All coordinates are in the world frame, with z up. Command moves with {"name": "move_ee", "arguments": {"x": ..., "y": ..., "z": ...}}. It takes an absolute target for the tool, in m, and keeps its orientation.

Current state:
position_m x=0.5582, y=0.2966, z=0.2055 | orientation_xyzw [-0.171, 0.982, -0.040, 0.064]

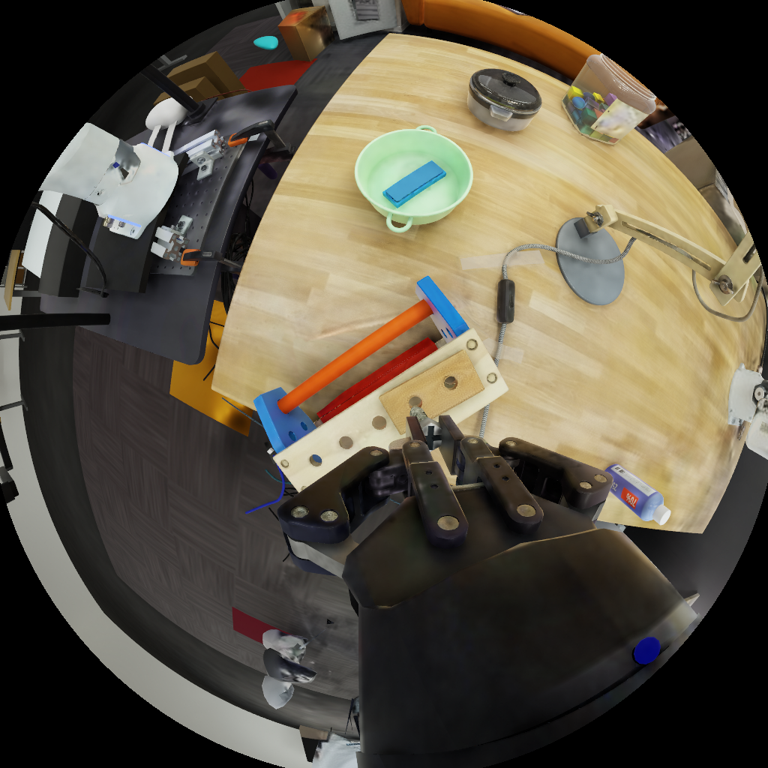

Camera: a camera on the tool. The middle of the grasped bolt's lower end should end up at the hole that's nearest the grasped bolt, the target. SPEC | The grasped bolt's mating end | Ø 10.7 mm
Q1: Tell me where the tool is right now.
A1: x=0.5582, y=0.2966, z=0.2055
